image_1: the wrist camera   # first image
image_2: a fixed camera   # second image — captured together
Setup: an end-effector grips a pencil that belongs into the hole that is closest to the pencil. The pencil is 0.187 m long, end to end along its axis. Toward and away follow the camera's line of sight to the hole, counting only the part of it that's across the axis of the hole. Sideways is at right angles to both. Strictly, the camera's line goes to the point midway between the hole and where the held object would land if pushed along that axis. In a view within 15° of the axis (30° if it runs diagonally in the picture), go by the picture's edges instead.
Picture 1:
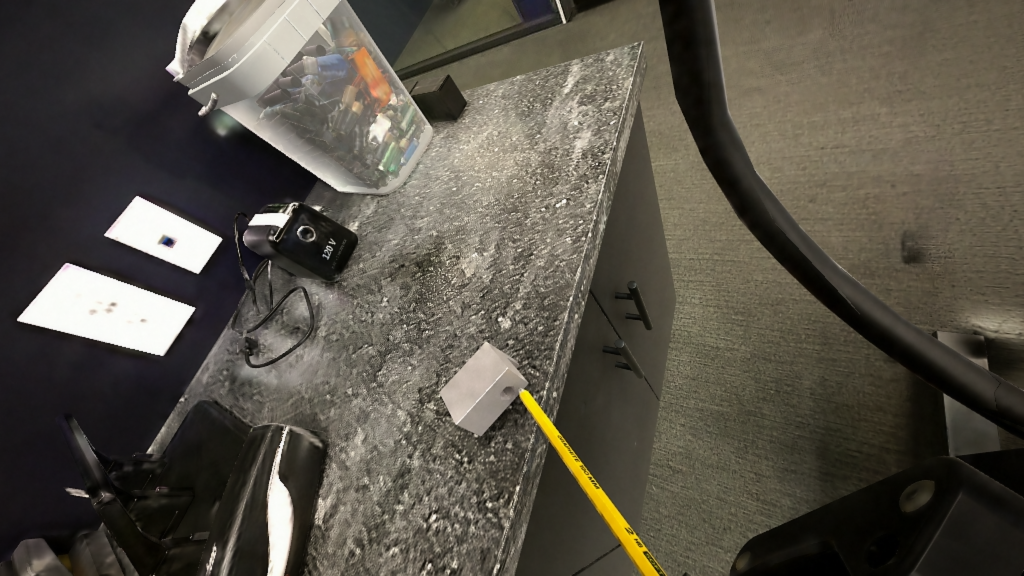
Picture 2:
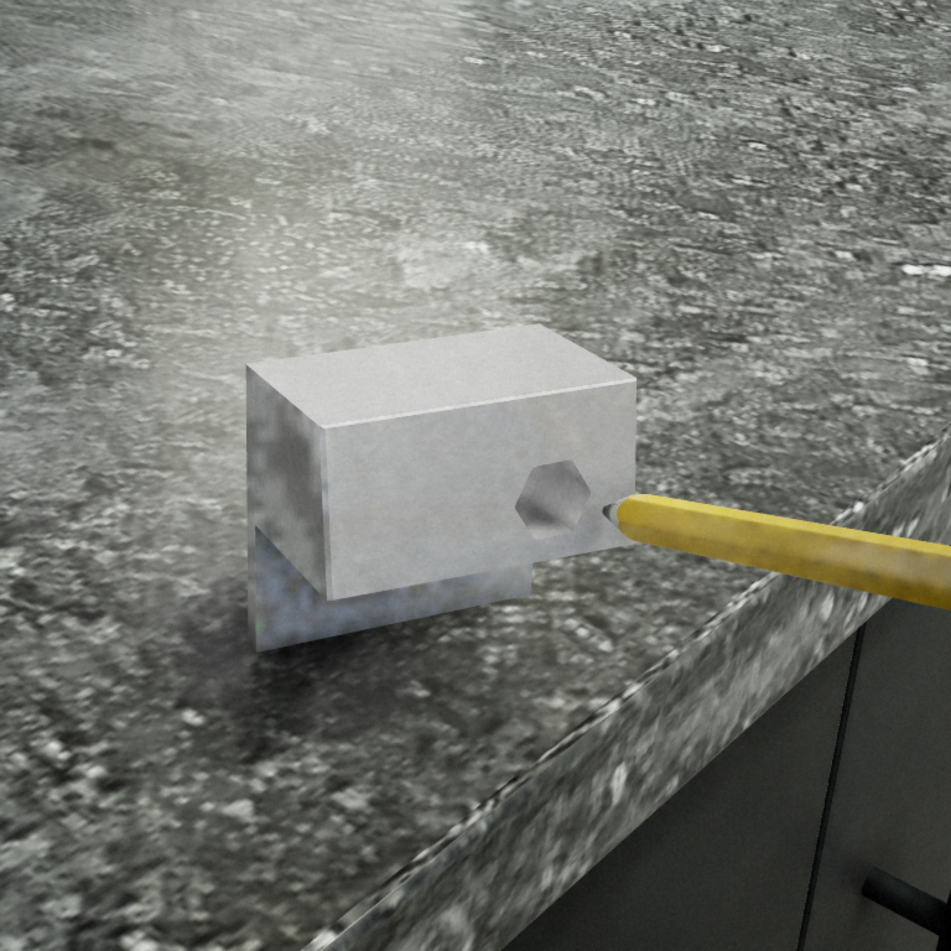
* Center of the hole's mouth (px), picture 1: [507, 393]
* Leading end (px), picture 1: [518, 387]
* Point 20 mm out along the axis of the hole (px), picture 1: [521, 411]
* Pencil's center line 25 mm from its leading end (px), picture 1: [532, 406]
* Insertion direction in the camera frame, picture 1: [-0.48, -0.39, 0.78]
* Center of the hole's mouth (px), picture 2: [553, 499]
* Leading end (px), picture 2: [606, 510]
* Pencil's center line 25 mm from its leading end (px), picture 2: [682, 525]
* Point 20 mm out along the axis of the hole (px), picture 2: [611, 541]
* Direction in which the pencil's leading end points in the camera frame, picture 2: [-0.40, -0.07, 0.92]
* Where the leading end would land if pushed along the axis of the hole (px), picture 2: [600, 506]
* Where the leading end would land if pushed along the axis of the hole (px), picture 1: [517, 385]
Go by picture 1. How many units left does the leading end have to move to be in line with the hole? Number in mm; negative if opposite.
9
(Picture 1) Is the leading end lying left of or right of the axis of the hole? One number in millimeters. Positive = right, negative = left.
9
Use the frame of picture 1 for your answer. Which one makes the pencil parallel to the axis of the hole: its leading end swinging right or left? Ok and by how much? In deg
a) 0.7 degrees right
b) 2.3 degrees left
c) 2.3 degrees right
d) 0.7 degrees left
b
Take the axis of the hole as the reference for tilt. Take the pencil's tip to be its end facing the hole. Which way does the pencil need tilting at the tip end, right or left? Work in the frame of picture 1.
Left
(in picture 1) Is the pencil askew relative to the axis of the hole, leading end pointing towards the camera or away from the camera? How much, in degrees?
13.6 degrees away
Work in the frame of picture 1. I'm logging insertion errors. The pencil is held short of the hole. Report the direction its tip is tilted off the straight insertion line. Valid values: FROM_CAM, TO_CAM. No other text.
FROM_CAM
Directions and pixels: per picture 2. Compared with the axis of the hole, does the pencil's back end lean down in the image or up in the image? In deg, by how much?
10.7 degrees up
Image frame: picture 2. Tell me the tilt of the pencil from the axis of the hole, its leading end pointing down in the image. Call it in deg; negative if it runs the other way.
10.7
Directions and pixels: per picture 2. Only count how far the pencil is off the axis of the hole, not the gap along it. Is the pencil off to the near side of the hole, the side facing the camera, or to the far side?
far
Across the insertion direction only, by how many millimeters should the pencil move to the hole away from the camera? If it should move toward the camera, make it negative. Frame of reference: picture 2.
-8 mm
